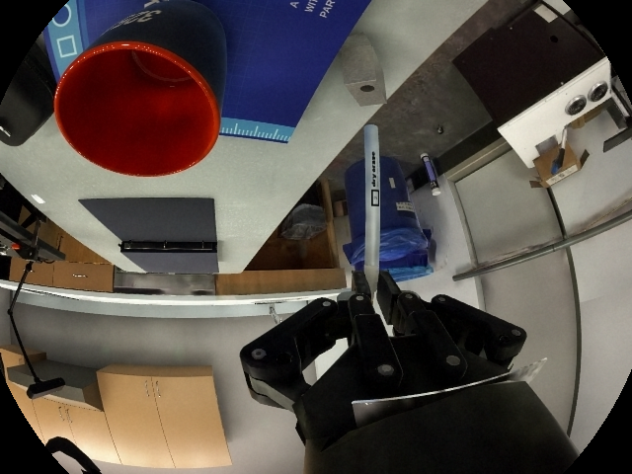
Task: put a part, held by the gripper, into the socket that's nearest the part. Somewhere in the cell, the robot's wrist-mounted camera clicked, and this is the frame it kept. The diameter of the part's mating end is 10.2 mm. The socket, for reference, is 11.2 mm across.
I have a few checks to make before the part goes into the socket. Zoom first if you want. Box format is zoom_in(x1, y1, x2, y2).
zoom_in(300, 70, 430, 200)
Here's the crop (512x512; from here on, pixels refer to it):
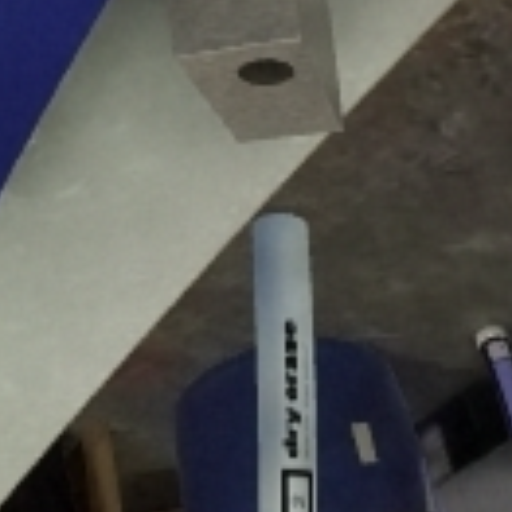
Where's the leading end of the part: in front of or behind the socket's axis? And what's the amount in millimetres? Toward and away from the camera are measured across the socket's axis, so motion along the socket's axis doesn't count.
1.6 mm in front
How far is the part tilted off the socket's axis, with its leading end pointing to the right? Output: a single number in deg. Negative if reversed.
0
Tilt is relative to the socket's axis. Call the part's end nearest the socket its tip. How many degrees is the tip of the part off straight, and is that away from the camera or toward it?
5°, away from the camera
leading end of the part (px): (279, 222)
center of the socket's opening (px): (266, 72)
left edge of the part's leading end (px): (252, 223)
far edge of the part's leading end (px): (280, 233)
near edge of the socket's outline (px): (264, 59)
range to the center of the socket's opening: 19.5 cm
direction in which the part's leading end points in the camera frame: [0.01, -1.00, -0.05]
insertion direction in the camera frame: [-0.02, -0.99, -0.12]
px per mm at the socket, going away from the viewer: 2.3
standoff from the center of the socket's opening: 33.7 mm
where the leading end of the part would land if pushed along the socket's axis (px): (267, 68)
